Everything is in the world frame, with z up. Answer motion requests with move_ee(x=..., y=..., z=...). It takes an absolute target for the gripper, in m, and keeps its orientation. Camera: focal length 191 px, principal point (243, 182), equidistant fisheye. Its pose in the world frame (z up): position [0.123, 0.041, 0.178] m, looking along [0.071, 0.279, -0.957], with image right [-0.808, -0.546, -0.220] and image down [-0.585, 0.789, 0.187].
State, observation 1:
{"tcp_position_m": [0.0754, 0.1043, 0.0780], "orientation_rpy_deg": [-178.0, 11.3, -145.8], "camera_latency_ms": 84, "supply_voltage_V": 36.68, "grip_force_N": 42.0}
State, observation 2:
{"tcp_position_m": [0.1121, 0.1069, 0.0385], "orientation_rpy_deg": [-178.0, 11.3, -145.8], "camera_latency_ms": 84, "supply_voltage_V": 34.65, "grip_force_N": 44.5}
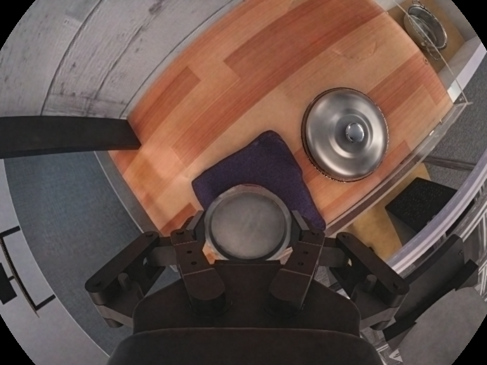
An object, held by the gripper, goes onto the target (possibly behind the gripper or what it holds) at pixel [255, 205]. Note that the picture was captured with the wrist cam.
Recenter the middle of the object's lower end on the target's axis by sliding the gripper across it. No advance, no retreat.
move_ee(x=0.1123, y=0.0972, z=0.0385)

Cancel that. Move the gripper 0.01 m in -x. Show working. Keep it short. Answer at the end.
Now at [0.1121, 0.1069, 0.0385]
Move by [-0.0100, 0.0000, 0.0000]
x: 0.1121 - 0.0100 = 0.1021
y: 0.1069 + 0.0000 = 0.1069
z: 0.0385 + 0.0000 = 0.0385
So: move_ee(x=0.1021, y=0.1069, z=0.0385)

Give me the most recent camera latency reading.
84 ms
